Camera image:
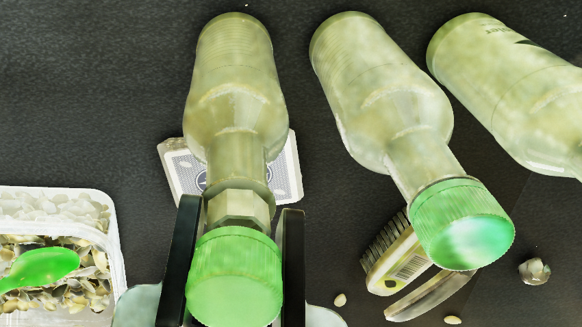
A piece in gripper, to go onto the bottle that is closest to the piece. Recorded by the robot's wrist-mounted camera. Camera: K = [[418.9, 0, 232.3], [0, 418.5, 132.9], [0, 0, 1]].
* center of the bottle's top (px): (237, 239)
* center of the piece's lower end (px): (236, 258)
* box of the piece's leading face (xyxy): [192, 225, 281, 288]
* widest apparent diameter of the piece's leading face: 89 px
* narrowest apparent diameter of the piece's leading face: 63 px
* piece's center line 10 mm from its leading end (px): (234, 287)
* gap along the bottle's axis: 7.8 mm
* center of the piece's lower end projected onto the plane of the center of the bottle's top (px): (236, 238)
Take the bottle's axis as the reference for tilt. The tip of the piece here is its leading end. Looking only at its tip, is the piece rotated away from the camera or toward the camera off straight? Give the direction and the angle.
Away from the camera, 2°
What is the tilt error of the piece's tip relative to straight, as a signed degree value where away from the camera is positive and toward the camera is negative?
+2°
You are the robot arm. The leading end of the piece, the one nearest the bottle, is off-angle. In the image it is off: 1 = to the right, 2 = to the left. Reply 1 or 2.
1
